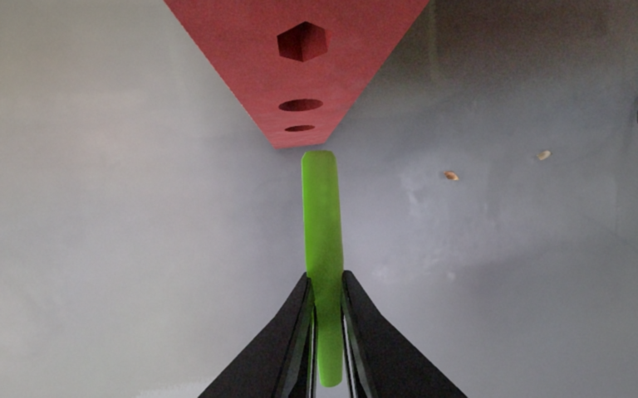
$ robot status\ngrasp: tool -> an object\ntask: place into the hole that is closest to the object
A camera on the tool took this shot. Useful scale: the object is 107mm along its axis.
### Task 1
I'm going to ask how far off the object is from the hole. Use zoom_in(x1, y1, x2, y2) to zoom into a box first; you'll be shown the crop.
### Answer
zoom_in(140, 20, 450, 330)
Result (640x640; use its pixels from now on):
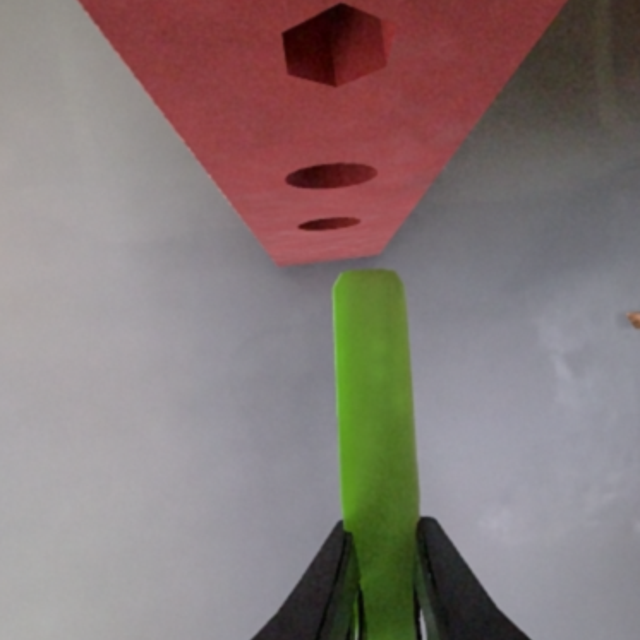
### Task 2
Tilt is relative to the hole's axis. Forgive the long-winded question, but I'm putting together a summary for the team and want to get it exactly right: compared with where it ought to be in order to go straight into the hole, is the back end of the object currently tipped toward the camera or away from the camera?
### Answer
Toward
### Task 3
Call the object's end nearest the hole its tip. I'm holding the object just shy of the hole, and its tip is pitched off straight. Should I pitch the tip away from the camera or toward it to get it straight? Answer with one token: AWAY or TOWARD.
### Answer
TOWARD
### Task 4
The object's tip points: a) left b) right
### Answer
b
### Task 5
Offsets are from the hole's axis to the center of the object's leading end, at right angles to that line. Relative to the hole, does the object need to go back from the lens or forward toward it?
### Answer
Back from the lens, 5.4 mm.
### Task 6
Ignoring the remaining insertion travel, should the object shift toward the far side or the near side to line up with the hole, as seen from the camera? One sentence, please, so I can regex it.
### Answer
It should shift toward the far side.
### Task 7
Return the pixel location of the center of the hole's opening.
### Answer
(332, 177)
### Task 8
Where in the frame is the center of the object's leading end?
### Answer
(368, 272)
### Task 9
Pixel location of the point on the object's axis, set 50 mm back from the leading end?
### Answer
(381, 500)
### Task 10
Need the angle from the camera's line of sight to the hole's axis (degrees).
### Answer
71°
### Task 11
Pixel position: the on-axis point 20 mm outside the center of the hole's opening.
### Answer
(345, 268)
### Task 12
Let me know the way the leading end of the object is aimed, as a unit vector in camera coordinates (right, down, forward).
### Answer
[-0.06, -1.00, -0.06]
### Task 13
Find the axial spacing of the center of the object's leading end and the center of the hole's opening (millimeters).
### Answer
22.2 mm
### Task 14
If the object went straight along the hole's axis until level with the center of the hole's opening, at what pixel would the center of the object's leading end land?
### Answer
(353, 164)
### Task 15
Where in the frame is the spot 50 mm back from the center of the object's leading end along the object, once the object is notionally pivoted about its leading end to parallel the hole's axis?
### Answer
(398, 494)
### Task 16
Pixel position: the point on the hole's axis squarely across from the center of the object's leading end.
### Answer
(346, 278)
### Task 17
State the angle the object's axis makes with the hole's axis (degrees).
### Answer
6°
